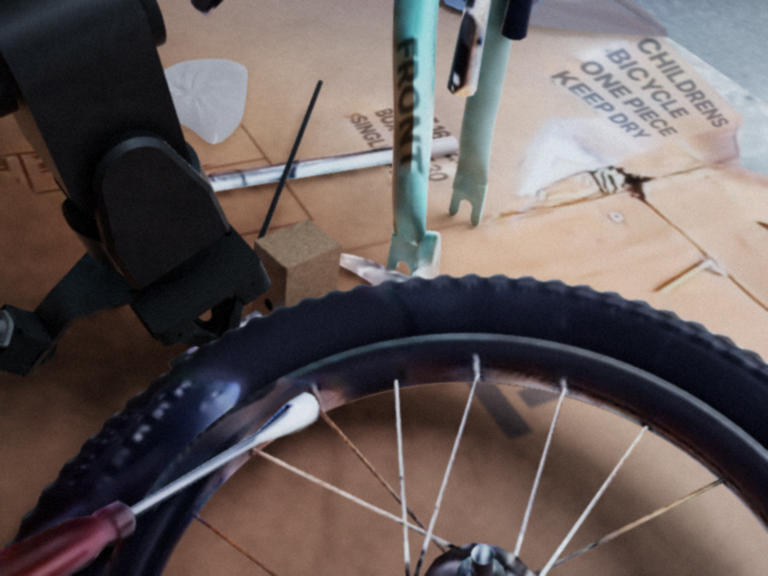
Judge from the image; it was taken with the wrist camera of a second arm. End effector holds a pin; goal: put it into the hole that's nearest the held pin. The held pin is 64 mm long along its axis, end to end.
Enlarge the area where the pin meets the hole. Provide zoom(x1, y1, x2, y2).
zoom(220, 280, 320, 380)
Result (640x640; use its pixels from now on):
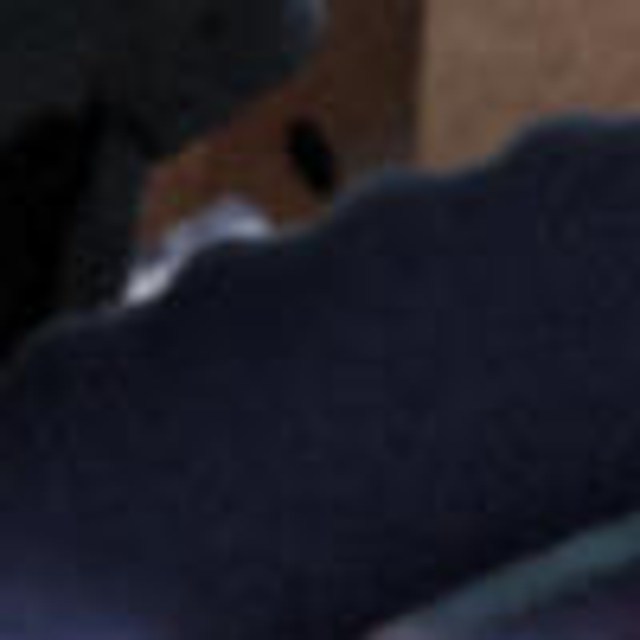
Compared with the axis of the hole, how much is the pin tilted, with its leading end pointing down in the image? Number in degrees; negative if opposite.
-5
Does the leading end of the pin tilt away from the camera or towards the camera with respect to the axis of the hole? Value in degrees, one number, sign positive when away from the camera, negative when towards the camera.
-14
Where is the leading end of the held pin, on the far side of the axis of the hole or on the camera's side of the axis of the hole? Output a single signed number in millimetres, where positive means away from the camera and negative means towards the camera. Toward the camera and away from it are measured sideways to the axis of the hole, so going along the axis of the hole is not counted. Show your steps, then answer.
Leading end at (259, 225), hole at (311, 157)
Gap along the axis ≈ 5.5 mm
Pushed straight in, it lands at (305, 203)
Its miss has a component of 25.2 px away from the camera
Scale that way ≈ 4.83 px/mm
Offset = 25.2 / 4.83 = 5.2 mm
Final answer: 5.2
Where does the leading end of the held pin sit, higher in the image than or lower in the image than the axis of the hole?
lower
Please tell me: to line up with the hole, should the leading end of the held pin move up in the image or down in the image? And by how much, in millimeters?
up, 3.9 mm
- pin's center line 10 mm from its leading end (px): (171, 275)
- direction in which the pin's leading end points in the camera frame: [0.80, -0.48, 0.35]
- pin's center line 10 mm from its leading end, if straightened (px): (175, 263)
